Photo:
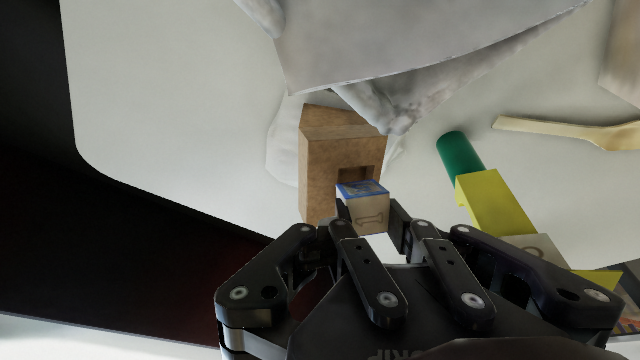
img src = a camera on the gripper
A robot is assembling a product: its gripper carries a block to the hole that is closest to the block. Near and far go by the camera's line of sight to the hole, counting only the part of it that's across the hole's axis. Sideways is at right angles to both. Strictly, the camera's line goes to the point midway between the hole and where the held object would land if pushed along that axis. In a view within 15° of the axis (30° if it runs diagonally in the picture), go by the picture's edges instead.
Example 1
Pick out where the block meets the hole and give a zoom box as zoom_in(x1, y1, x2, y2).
zoom_in(310, 150, 410, 250)
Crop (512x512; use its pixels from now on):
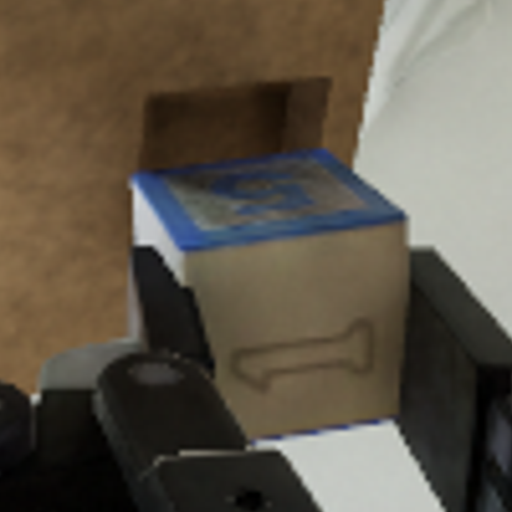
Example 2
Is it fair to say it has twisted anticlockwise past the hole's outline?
Yes
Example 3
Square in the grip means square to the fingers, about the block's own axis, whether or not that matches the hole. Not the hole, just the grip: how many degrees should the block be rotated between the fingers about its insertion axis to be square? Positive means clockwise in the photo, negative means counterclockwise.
6.0°
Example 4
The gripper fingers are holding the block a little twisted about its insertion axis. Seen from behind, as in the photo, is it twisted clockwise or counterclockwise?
Counterclockwise
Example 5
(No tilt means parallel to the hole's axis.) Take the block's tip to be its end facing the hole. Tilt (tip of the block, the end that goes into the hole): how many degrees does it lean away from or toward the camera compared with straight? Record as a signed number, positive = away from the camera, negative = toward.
16.0°
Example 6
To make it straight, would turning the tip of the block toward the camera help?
Yes
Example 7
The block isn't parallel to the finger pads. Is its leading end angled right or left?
left
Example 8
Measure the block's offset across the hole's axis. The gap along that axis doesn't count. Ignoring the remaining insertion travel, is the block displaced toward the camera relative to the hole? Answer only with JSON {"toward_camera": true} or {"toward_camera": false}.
{"toward_camera": false}
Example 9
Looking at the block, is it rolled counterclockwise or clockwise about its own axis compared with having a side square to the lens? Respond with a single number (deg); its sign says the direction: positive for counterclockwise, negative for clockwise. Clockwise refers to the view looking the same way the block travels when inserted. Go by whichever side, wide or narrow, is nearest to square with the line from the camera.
-32.1
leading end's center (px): (233, 251)
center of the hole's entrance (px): (229, 173)
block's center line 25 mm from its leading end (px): (287, 320)
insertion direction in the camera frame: [-0.30, -0.49, 0.82]
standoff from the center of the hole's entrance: 12.6 mm
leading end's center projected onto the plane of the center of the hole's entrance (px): (200, 208)
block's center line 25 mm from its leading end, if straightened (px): (310, 354)
